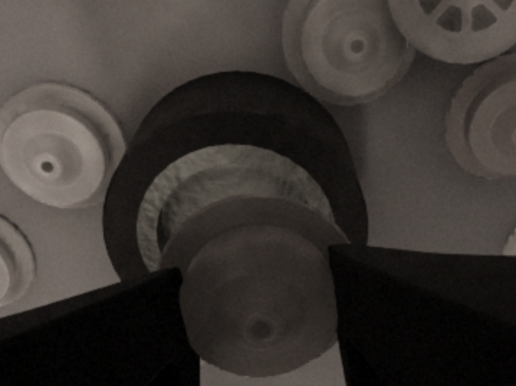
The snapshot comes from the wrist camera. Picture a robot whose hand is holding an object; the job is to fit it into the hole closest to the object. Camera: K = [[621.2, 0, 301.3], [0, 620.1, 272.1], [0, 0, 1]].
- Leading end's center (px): (259, 286)
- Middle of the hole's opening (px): (237, 238)
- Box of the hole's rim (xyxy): [157, 163, 316, 304]
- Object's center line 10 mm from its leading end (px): (260, 323)
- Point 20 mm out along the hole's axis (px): (232, 296)
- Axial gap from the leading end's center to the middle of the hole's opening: 34 mm
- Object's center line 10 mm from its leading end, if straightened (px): (258, 329)
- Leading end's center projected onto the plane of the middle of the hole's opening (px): (261, 187)
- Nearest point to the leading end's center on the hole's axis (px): (227, 348)
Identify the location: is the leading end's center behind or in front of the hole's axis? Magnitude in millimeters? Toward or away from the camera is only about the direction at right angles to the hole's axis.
In front, 11 mm
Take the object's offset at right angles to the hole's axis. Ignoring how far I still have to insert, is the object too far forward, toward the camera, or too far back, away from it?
It's too far forward.
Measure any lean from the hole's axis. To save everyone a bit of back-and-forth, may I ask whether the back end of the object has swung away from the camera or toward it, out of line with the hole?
Toward
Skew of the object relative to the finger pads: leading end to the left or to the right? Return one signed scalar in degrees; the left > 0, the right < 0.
0
